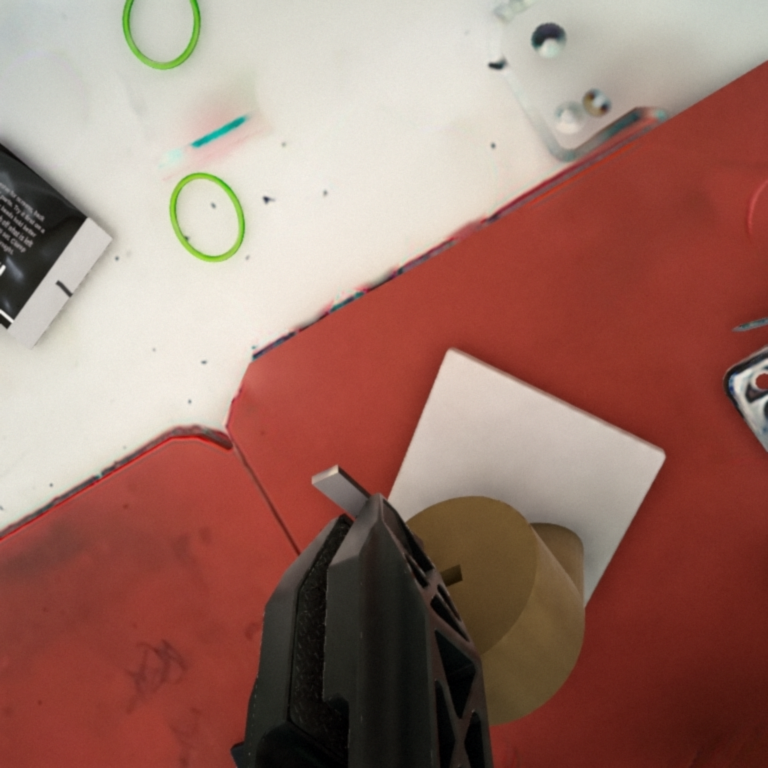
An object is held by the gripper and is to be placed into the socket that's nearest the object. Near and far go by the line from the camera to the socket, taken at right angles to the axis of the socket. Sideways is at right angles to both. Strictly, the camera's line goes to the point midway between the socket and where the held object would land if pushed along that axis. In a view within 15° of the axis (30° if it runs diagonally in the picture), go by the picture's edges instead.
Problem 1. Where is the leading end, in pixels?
(414, 549)

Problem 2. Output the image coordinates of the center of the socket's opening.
(445, 578)

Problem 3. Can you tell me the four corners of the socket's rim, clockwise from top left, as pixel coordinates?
(427, 577), (459, 564), (462, 580), (430, 593)

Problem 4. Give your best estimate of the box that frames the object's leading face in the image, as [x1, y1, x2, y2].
[405, 541, 424, 557]

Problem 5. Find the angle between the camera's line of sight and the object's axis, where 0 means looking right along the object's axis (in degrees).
45 deg

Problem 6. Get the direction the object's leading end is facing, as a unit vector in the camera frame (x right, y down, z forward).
[0.56, 0.58, 0.59]

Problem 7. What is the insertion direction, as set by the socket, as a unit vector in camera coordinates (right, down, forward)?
[0.50, 0.63, 0.59]

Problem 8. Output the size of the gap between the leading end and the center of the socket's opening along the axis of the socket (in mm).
14 mm

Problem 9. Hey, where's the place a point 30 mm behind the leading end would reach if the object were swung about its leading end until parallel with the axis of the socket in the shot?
(339, 467)

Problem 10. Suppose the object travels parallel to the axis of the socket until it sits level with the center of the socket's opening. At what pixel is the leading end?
(444, 581)

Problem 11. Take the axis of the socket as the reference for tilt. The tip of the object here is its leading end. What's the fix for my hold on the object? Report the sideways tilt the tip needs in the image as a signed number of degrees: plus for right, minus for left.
-5°

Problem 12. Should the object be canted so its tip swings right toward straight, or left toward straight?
Left

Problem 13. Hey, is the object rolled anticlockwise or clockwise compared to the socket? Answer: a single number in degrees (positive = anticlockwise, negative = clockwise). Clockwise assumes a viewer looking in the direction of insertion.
-1

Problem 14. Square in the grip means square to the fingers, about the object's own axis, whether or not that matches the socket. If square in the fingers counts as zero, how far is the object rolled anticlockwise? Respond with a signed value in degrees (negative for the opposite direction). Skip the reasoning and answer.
-2
